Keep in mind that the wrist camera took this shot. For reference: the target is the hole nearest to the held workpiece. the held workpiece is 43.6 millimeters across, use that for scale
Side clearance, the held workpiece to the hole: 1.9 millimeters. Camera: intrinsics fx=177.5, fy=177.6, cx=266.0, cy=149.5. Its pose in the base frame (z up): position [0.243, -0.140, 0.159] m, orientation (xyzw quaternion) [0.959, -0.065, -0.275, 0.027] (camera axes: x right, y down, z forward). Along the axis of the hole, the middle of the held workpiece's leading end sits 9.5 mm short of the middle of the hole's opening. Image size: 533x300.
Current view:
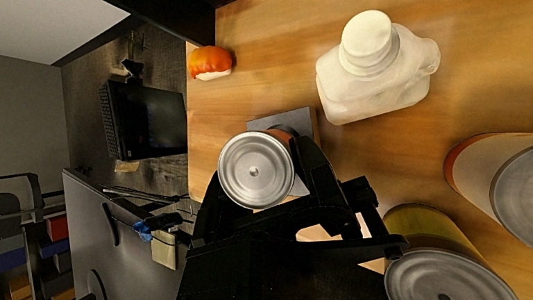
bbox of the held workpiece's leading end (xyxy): [252, 128, 301, 178]
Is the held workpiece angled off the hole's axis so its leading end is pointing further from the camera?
yes
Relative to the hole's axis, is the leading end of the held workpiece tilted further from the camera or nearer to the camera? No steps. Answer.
further
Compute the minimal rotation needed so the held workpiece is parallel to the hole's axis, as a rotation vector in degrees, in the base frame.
[-5, -17, 0]
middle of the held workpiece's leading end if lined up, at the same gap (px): x=274, y=151
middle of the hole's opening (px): x=279, y=150
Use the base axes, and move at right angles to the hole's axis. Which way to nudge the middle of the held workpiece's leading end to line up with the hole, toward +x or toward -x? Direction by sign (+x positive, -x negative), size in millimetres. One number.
-1
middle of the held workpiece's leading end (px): x=275, y=153
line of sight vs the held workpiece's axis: 14°
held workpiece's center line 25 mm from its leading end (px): x=269, y=159
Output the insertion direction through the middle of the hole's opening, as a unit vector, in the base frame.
[0.00, 0.00, -1.00]
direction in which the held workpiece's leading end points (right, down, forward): [0.25, -0.13, 0.96]
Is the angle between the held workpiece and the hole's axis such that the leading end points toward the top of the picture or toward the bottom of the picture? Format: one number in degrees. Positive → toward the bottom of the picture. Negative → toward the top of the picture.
-6
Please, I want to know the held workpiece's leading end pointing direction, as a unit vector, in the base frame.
[-0.29, 0.08, -0.95]
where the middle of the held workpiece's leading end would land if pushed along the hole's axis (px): x=280, y=152
